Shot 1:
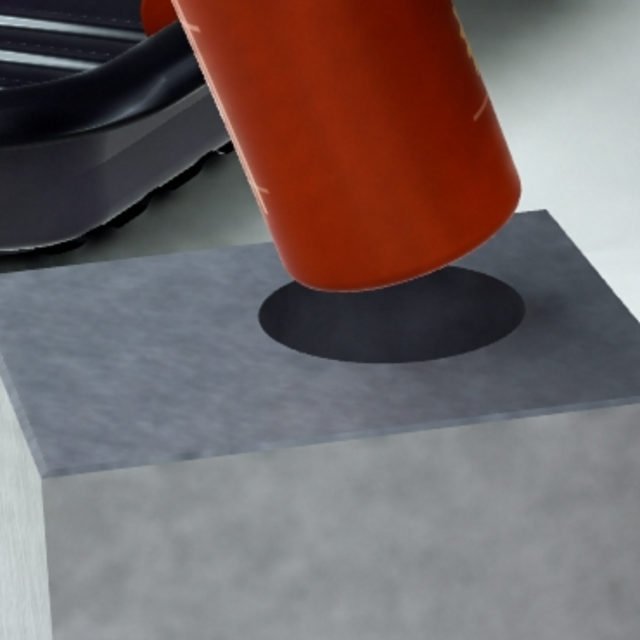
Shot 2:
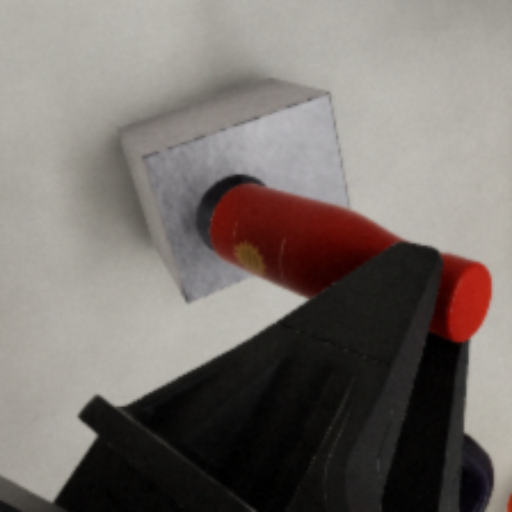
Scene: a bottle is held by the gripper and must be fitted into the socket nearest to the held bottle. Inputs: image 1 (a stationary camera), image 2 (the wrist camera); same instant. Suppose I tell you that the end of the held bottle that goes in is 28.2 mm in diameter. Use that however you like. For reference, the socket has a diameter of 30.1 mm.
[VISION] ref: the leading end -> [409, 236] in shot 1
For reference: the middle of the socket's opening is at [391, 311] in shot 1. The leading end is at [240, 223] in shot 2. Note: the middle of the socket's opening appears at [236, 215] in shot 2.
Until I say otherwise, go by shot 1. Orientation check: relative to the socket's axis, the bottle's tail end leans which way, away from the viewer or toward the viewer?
toward

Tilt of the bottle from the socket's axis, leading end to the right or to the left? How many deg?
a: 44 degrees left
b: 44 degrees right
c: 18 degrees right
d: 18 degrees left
c

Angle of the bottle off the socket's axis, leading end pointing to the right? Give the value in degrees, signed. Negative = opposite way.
18

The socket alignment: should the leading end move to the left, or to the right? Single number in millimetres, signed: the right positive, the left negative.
-2.2

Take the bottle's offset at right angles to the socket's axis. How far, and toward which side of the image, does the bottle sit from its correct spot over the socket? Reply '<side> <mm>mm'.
right 2.2mm
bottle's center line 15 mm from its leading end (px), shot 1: [362, 120]
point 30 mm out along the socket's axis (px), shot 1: [383, 59]
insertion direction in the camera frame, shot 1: [0.06, 0.92, 0.39]
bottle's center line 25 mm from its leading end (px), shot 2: [292, 242]
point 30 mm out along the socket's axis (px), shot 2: [271, 248]
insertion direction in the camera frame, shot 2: [-0.34, -0.24, 0.91]
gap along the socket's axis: 9.2 mm
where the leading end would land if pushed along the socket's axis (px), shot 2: [230, 214]
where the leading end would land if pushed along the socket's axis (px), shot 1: [411, 313]
